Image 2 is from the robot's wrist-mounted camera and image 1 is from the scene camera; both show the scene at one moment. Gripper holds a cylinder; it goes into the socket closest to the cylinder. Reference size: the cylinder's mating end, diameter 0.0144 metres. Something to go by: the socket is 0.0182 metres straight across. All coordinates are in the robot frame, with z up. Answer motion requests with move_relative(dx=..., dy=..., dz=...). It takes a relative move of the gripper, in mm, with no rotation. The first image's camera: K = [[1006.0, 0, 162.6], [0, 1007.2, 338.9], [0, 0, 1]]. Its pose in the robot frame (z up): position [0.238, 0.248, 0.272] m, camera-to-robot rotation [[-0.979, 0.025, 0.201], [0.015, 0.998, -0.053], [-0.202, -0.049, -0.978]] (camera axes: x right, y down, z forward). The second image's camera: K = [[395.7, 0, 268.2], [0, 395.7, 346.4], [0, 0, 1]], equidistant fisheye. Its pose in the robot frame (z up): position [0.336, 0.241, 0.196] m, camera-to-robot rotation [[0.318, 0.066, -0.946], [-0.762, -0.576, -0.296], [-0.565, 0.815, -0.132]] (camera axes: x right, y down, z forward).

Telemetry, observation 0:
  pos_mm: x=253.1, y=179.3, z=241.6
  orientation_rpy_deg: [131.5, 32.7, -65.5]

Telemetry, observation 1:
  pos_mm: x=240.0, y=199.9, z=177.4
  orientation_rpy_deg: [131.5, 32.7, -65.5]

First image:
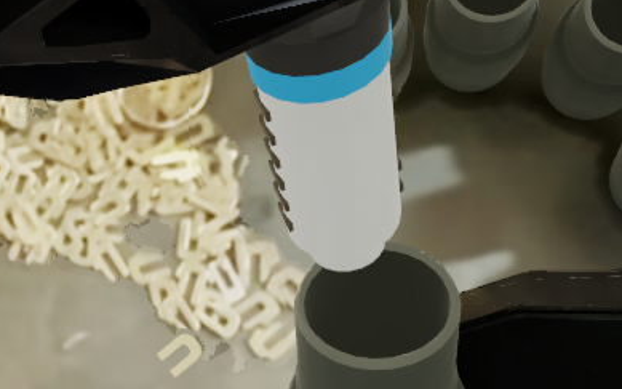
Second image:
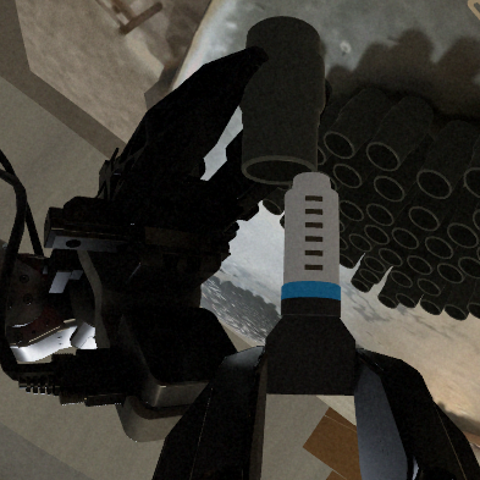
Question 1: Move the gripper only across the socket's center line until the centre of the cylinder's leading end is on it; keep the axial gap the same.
move_relative(dx=-3.6, dy=6.9, dz=4.7)
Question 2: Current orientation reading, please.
[131.5, 32.7, -65.5]
